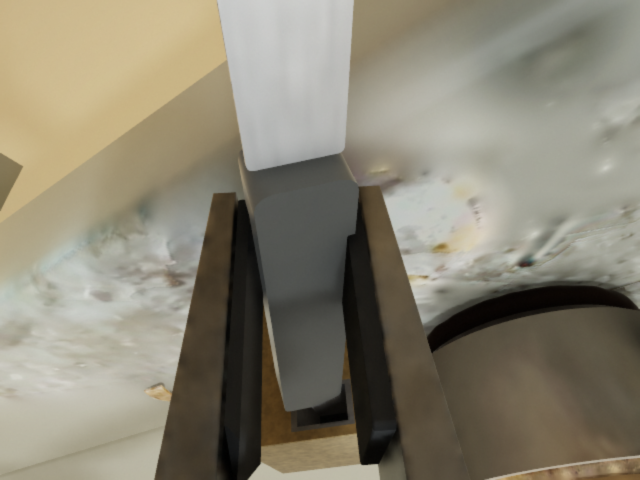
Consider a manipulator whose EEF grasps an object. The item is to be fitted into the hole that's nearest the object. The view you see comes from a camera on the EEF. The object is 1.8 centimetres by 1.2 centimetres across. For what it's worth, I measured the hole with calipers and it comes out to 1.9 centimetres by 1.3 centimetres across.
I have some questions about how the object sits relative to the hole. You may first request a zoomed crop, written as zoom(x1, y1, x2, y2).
zoom(200, 260, 420, 480)
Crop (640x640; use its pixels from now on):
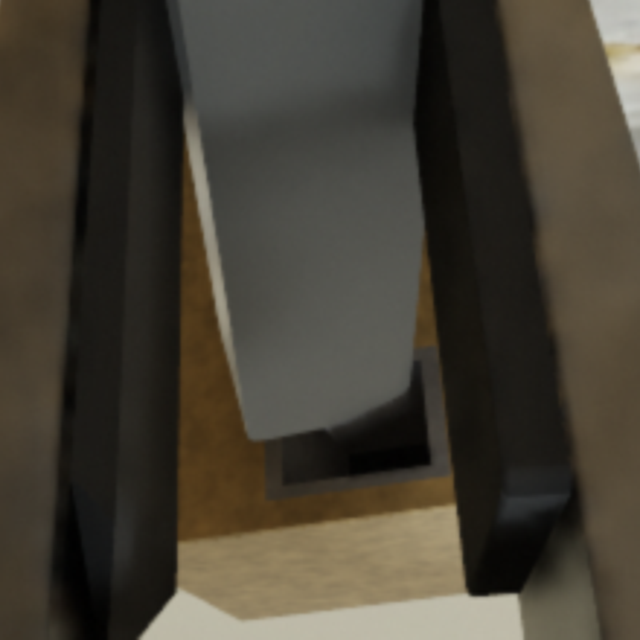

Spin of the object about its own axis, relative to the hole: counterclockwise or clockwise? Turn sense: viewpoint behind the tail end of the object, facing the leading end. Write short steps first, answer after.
Across its leading end, its midline runs from (271, 387) to (357, 360)
Matched to the hole, that would run from (270, 376) to (359, 371)
So it's rolled about 14° counterclockwise
Answer: counterclockwise

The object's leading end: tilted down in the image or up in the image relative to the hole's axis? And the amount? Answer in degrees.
1° down

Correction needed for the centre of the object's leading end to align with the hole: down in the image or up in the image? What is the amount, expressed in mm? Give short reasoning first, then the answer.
Leading end at (314, 373), hole at (352, 421)
Gap along the axis ≈ 23.3 mm
Pushed straight in, it lands at (365, 432)
Its miss has a component of 12.2 px down in the image
Scale that way ≈ 8.13 px/mm
Offset = 12.2 / 8.13 = 1.5 mm
Answer: 1.5 mm up

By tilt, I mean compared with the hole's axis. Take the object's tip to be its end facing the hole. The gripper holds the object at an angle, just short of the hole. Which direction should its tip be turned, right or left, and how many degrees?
Right, 15 degrees

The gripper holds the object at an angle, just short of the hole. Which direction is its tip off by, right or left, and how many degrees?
Left, 15 degrees
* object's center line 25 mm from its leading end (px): (309, 283)
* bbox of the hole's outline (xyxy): [279, 359, 431, 485]
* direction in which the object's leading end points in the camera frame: [0.00, 0.62, 0.79]
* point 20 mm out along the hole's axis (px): (308, 371)
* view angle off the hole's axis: 22°
